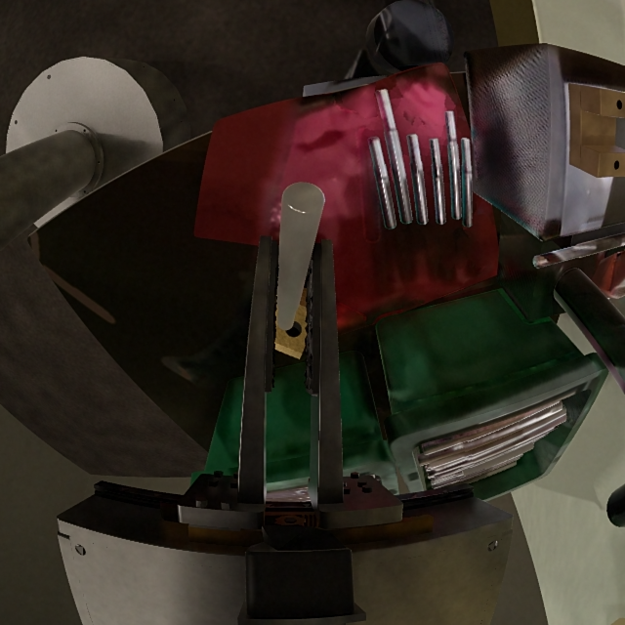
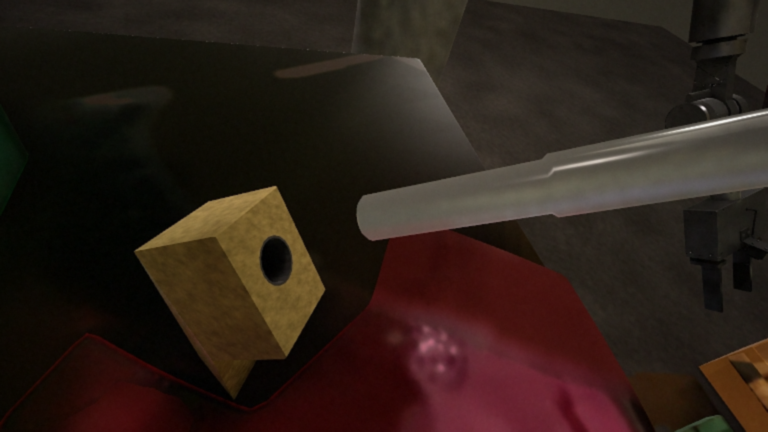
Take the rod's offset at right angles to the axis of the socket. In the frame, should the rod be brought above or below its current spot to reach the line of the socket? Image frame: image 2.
Below

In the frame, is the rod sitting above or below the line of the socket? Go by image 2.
Above

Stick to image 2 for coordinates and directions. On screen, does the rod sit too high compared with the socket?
Yes

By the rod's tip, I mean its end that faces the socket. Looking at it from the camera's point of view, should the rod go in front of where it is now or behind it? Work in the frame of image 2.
front

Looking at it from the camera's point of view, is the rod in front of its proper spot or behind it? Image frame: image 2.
behind

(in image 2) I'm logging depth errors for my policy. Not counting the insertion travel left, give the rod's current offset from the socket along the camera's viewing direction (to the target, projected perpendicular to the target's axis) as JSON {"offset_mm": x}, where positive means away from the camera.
{"offset_mm": 2.7}
